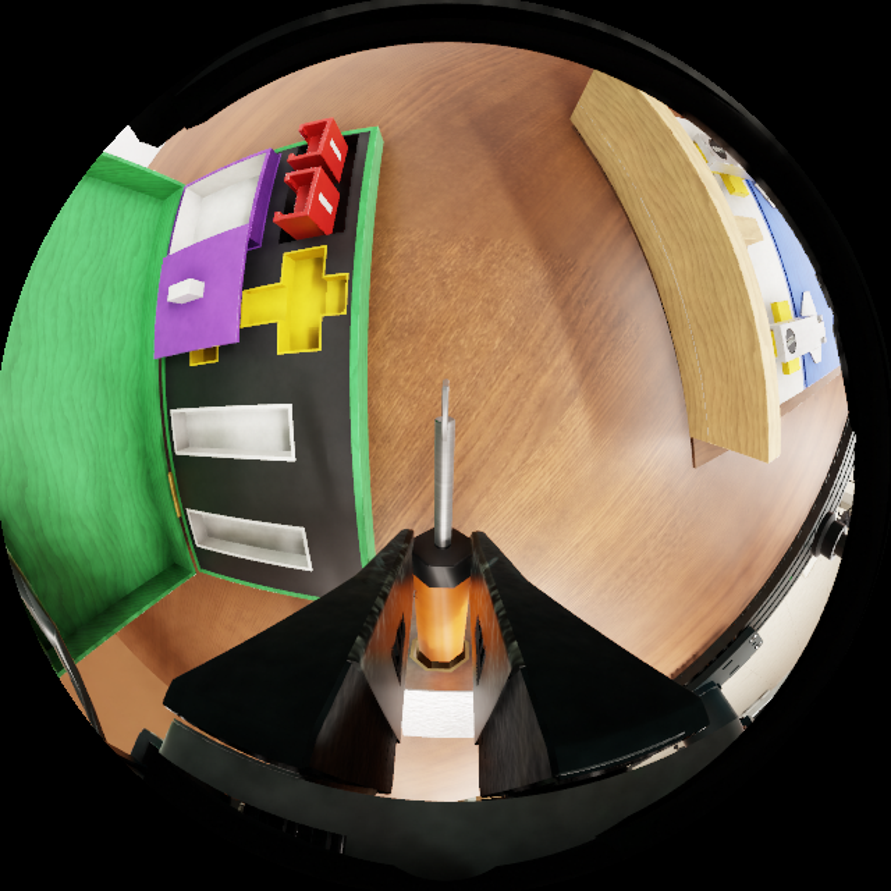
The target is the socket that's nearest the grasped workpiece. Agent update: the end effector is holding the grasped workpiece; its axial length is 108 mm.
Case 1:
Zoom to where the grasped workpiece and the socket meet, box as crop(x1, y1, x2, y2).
crop(300, 480, 530, 710)
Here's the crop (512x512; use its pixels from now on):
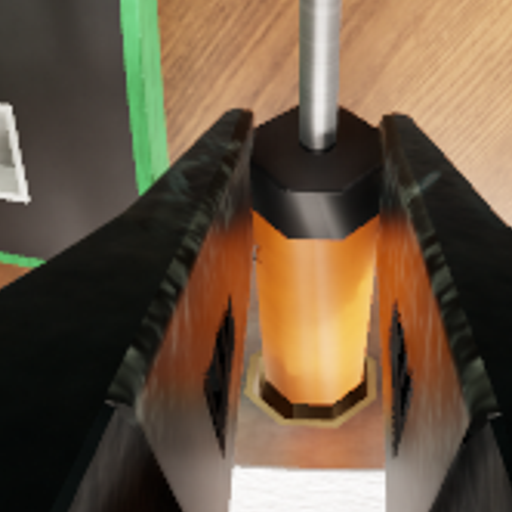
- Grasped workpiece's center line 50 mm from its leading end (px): (316, 193)
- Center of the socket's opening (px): (311, 377)
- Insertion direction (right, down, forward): [-0.01, 0.98, 0.21]
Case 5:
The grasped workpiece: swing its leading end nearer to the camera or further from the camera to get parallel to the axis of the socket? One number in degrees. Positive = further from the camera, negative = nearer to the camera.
-11
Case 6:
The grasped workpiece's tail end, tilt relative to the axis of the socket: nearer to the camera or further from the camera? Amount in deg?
Nearer, 11°
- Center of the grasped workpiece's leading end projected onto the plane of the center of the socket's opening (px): (313, 374)
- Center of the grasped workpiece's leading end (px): (313, 366)
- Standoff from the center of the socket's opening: 2 mm
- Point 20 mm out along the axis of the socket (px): (311, 308)
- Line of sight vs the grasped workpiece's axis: 30°
